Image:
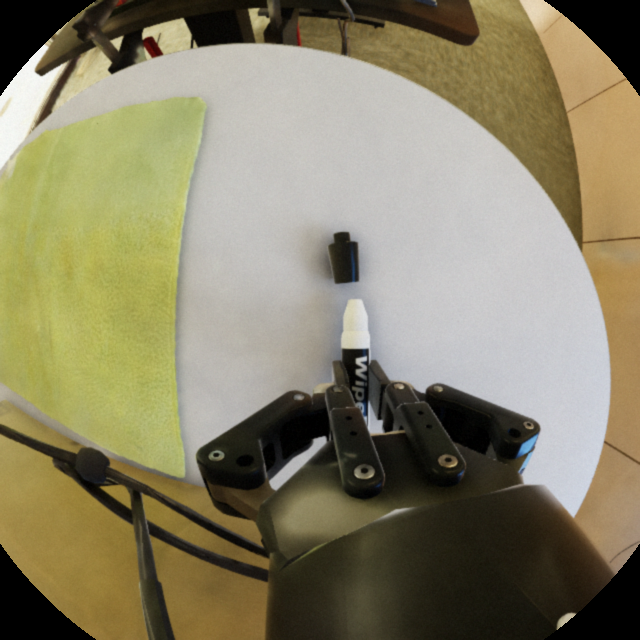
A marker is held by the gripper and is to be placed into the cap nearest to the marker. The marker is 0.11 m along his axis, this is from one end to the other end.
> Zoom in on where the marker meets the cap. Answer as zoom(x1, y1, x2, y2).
zoom(300, 270, 420, 390)
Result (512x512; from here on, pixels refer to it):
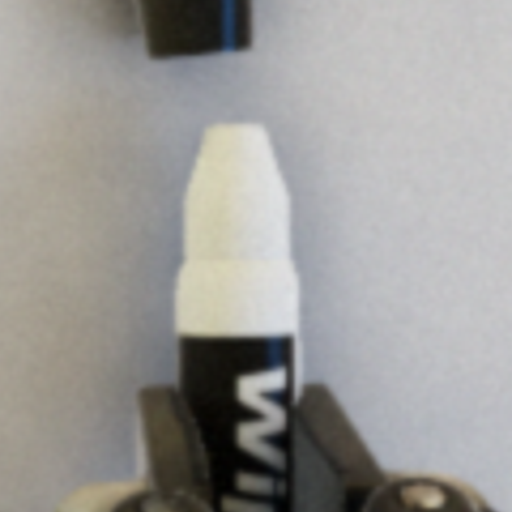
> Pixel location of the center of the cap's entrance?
(200, 51)
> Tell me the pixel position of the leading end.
(235, 127)
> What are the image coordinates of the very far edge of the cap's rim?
(200, 50)
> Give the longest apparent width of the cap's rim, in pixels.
103
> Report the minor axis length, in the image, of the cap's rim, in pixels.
2
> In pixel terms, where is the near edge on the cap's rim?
(199, 52)
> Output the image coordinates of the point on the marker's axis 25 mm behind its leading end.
(237, 305)
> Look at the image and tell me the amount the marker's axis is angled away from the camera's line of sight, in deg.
84
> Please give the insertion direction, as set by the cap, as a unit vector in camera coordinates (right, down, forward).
[-0.11, -0.98, -0.14]
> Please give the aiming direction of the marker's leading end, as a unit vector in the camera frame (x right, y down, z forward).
[-0.01, -1.00, 0.02]
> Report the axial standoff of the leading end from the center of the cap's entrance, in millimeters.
11.1
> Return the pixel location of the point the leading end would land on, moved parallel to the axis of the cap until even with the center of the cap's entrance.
(227, 49)
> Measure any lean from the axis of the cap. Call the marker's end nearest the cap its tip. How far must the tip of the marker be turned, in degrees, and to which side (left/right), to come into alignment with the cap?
5 degrees, left
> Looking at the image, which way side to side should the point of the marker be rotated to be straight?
Left
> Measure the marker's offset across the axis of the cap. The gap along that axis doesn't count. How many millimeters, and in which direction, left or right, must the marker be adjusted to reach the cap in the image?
3.9 mm, left
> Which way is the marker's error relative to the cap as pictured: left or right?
Right
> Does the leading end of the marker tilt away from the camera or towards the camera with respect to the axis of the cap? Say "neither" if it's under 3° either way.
Away
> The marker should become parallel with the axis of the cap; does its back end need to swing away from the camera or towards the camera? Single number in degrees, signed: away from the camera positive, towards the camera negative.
10
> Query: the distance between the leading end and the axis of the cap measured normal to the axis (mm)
4.5
